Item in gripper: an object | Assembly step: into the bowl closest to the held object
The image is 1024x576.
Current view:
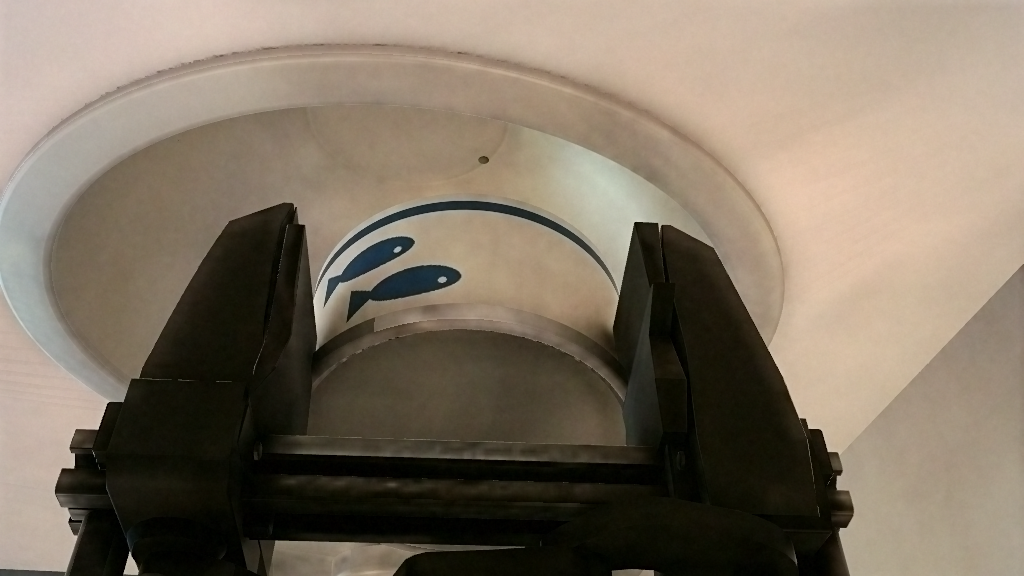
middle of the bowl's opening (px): [399, 335]
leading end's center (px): [468, 319]
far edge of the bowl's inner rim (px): [398, 467]
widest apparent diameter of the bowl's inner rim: 682 px
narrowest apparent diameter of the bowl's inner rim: 357 px
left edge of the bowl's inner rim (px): [62, 317]
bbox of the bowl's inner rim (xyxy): [50, 108, 732, 467]
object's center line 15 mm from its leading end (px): [466, 377]
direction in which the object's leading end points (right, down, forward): [-0.01, -0.69, 0.72]
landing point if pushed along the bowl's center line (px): [469, 283]
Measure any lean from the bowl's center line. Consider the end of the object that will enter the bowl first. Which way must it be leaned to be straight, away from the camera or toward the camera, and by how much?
Toward the camera, 12.7°
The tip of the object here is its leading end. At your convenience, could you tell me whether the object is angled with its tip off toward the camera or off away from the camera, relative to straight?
Away
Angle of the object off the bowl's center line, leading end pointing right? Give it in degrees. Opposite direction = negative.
0.3
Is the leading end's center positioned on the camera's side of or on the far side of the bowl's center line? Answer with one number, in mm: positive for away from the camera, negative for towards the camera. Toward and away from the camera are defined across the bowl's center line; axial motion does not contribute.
-22
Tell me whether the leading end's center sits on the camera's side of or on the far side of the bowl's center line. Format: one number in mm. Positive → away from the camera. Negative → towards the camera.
-22
